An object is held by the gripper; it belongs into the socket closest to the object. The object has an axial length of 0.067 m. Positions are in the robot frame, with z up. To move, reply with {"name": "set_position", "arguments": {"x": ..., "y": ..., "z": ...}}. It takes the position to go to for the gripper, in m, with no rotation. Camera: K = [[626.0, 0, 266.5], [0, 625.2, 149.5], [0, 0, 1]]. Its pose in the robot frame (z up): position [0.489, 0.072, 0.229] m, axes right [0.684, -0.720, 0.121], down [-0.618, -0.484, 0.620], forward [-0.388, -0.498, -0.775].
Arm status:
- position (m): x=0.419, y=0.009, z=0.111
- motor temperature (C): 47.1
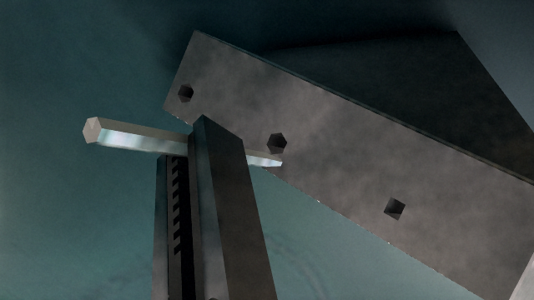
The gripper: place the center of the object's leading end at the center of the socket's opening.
{"name": "set_position", "arguments": {"x": 0.419, "y": 0.008, "z": 0.101}}
